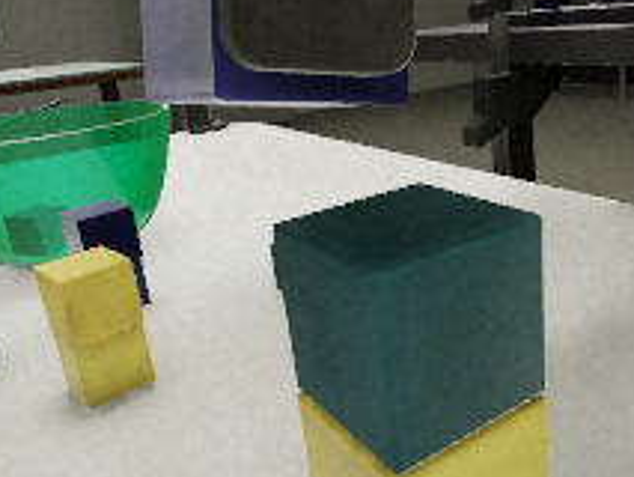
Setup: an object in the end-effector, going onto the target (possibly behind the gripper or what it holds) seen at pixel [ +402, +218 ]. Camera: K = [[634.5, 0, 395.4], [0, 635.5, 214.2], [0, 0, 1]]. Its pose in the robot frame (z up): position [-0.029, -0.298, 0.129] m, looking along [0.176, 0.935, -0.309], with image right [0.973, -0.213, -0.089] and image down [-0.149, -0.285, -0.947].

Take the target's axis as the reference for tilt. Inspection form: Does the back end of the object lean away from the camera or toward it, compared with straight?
The back end leans 9° away from the camera.
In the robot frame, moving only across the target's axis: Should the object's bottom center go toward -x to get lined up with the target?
No
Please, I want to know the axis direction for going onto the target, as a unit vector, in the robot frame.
[0.00, 0.00, -1.00]
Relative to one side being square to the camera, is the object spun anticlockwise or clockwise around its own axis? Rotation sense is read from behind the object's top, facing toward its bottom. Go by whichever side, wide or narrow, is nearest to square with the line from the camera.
Anticlockwise
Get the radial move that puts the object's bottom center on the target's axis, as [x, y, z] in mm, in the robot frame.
[13.9, -9.0, 0.0]
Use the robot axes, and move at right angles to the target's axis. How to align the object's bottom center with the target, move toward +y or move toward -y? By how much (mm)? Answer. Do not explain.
9.0 mm -y
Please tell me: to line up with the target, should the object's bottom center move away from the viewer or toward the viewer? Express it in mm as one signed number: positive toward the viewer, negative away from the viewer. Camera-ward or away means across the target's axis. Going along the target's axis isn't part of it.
7.6
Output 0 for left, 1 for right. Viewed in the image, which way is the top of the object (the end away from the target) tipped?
1
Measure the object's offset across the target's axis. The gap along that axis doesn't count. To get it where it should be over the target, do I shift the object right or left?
right
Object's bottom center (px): (273, 104)
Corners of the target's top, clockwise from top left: (267, 222), (420, 179), (547, 213), (373, 276)
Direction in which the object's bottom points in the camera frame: [-0.01, 0.99, 0.15]
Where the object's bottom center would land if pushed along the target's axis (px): (289, 214)
